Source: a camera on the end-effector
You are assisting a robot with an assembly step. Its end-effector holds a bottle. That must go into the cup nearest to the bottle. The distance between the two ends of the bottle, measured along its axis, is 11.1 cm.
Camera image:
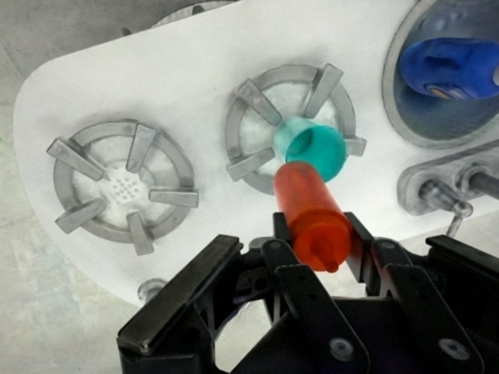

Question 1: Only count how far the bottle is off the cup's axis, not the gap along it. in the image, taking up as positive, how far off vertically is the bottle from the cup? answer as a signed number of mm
-18.6 mm
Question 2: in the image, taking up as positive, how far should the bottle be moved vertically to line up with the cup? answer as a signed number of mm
+18.6 mm
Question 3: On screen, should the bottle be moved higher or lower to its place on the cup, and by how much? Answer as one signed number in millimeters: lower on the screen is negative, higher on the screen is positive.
+18.6 mm
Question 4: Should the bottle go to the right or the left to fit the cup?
It should go to the right.
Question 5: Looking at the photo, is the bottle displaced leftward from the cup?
Yes
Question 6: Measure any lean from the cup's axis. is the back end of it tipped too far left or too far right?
left
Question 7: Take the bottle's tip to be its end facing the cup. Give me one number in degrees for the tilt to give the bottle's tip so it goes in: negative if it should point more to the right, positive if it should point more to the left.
+8.1°
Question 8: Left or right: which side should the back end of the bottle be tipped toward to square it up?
Right
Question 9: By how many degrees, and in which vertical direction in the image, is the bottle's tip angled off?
4.3° down
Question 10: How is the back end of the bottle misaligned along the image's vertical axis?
Tilted up
